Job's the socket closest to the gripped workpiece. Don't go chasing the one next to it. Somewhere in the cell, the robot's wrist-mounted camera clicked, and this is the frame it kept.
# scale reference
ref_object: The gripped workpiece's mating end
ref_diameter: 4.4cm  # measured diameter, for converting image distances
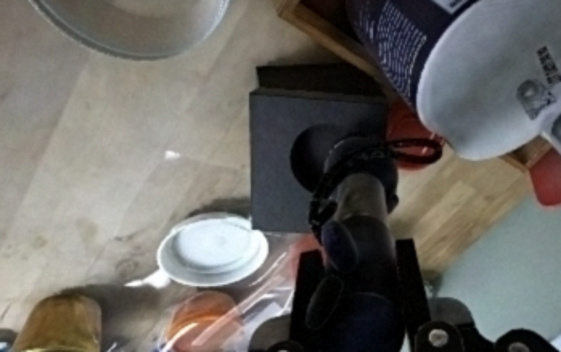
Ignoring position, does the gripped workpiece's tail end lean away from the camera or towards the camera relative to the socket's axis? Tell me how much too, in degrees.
Away, 2°
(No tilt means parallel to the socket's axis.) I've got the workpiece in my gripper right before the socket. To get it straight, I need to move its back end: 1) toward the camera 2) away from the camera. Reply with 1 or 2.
1
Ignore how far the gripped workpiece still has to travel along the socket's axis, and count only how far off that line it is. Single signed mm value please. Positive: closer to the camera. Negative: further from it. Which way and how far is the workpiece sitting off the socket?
4
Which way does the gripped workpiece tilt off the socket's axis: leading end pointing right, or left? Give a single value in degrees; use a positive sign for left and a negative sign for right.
1
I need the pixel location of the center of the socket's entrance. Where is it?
(328, 161)
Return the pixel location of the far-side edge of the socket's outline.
(323, 196)
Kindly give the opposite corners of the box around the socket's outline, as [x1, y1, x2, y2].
[289, 123, 366, 196]
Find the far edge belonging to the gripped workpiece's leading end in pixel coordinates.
(356, 194)
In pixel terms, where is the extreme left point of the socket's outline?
(289, 155)
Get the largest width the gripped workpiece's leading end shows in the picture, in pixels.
67 px
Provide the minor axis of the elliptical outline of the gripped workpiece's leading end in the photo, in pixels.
63 px
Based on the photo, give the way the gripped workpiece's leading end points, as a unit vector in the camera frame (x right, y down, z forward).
[-0.02, -0.39, 0.92]
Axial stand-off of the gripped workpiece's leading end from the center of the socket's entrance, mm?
Unclear from this far: about 2 to 29 mm. A closer look would settle it.
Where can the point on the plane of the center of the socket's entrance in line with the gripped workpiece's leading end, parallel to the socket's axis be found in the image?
(361, 160)
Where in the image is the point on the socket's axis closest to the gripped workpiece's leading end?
(327, 164)
